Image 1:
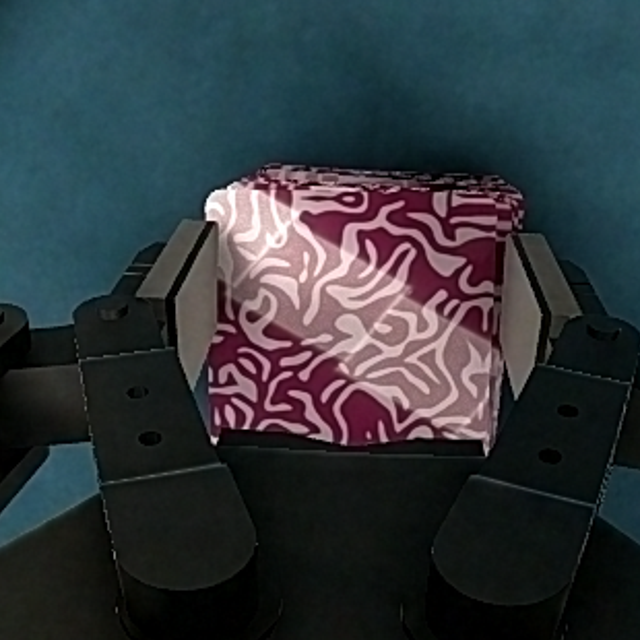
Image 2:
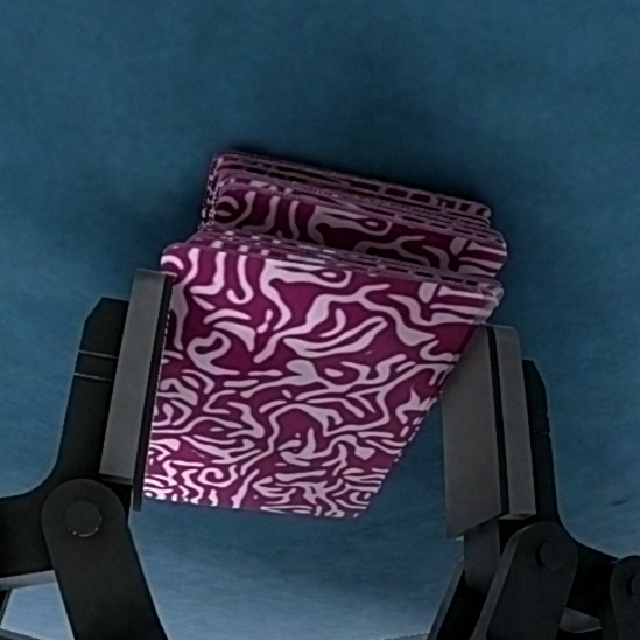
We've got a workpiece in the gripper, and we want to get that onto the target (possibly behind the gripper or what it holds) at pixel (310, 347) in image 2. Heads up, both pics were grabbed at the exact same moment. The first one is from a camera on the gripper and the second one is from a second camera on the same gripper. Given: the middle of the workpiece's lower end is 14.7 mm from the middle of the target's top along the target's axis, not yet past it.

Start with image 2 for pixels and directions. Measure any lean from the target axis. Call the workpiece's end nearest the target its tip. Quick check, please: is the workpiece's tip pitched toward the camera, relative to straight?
No
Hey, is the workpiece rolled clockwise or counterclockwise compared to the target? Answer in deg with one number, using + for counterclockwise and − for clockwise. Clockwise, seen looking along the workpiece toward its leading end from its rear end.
1
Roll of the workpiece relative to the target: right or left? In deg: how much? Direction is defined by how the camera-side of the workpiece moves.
1 deg left
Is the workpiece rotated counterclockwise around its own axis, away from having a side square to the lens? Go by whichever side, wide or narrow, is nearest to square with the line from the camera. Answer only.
no
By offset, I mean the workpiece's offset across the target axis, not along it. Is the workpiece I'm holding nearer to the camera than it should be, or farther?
It's nearer than it should be.
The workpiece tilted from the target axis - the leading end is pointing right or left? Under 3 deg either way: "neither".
neither
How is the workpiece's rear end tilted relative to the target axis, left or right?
right
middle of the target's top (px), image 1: (375, 369)
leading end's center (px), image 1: (361, 395)
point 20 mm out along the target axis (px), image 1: (374, 410)
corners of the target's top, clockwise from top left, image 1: (255, 167), (527, 189), (476, 534), (244, 516)
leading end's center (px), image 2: (296, 400)
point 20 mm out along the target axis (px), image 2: (308, 425)
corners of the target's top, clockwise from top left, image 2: (220, 183), (515, 249), (365, 446), (162, 413)
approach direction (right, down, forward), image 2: [0.02, -0.74, 0.67]
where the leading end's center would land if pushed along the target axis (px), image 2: (298, 344)
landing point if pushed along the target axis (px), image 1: (363, 366)
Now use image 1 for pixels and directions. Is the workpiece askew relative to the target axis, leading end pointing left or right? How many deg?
1 deg left
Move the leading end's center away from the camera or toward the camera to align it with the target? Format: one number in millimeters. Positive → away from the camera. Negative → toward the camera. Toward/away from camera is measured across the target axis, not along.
0.6
